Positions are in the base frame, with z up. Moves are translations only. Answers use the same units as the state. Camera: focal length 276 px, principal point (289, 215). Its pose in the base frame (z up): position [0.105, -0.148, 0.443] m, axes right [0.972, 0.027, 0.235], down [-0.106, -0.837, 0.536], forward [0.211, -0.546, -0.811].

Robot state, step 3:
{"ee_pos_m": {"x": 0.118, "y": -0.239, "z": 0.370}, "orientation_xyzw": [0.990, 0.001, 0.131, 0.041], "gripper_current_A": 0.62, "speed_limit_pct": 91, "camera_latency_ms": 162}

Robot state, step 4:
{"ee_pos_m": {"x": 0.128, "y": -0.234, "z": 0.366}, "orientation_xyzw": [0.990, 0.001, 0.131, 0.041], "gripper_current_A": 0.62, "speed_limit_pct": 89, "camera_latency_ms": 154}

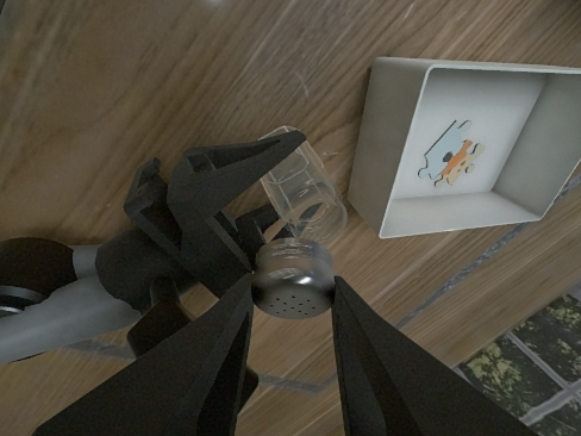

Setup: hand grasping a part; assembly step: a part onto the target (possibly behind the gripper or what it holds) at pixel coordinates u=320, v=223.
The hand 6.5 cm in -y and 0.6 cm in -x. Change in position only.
{"x": -0.006, "y": -0.065, "z": 0.000}
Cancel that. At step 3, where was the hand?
{"x": 0.118, "y": -0.239, "z": 0.370}
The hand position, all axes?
{"x": 0.128, "y": -0.234, "z": 0.366}
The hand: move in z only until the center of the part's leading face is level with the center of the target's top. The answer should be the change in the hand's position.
{"x": 0.000, "y": 0.000, "z": -0.022}
